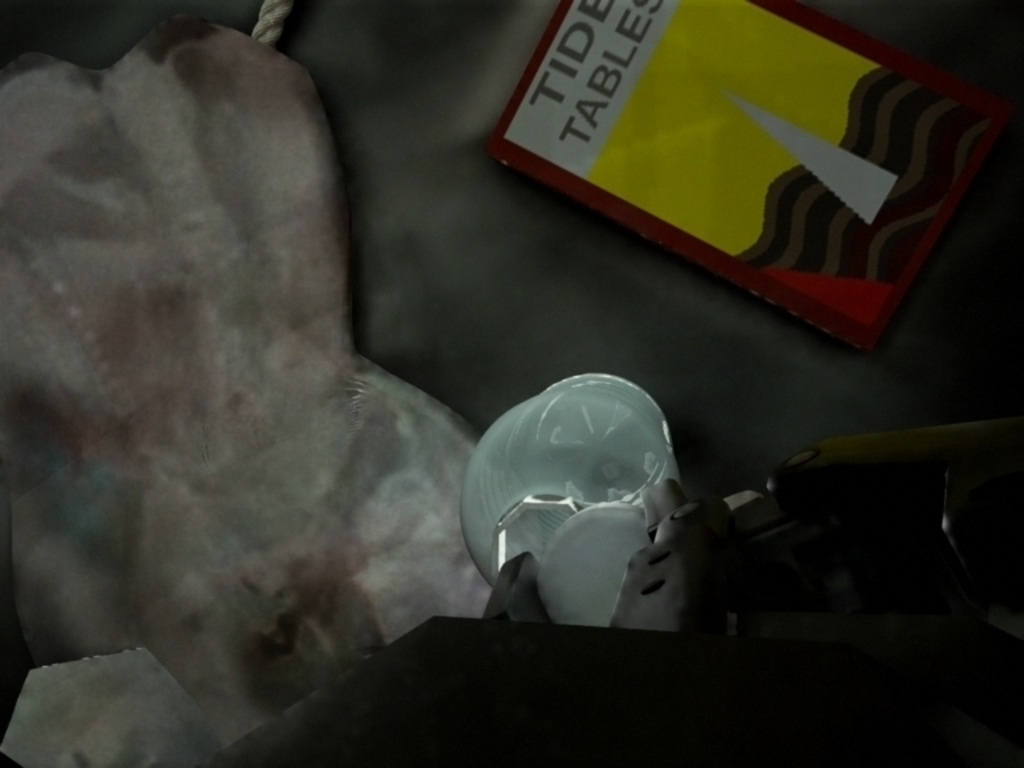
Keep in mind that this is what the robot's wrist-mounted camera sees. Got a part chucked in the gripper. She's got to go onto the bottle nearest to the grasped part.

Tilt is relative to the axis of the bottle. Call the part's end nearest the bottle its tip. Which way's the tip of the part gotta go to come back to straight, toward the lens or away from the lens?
Toward
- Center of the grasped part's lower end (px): (615, 573)
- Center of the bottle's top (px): (545, 556)
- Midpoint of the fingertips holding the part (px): (612, 564)
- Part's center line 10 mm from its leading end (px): (611, 582)
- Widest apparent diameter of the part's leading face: 147 px
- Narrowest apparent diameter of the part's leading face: 141 px
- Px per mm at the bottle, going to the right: 4.7
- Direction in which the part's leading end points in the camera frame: [0.20, 0.05, 0.98]
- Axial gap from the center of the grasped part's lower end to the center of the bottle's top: 4 mm
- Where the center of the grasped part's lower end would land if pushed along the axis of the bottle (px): (616, 568)
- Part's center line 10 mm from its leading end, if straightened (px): (614, 587)
